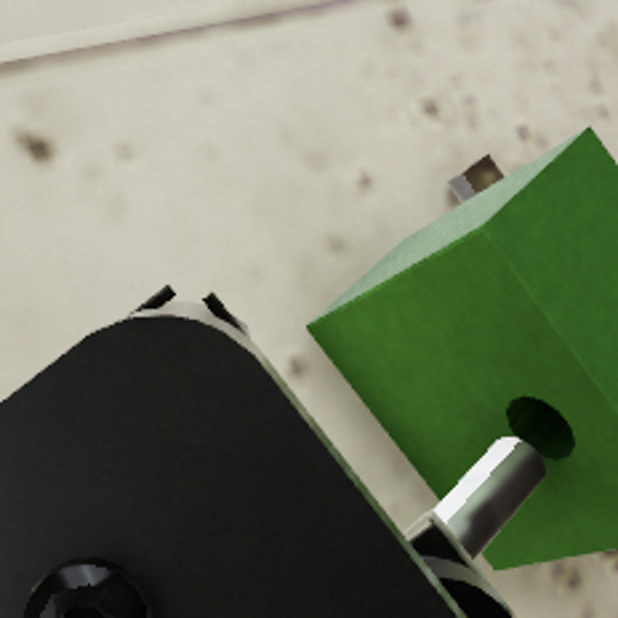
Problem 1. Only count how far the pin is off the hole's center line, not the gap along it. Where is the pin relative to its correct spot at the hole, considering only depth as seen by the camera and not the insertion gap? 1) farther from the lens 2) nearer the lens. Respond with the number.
1

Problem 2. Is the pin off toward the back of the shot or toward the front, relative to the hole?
Toward the back

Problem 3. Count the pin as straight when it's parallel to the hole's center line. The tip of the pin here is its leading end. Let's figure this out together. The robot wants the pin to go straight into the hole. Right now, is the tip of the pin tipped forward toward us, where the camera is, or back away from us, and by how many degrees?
Back away from us, 4.0 degrees.
